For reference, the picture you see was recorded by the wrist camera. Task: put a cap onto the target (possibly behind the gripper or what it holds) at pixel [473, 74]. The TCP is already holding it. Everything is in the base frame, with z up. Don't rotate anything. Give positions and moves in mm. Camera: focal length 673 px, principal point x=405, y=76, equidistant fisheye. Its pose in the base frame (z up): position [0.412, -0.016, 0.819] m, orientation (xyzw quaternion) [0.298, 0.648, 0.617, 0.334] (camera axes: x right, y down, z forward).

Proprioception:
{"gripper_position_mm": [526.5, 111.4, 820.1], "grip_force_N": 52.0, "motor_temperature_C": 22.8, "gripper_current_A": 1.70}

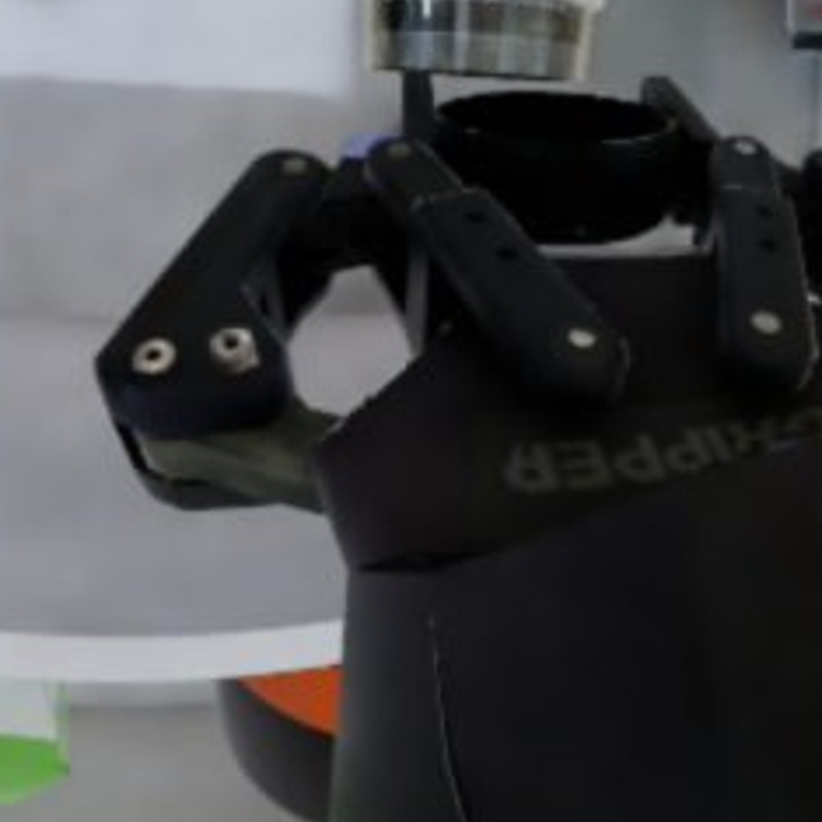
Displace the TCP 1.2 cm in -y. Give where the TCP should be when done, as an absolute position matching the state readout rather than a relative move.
[526.5, 99.4, 820.1]
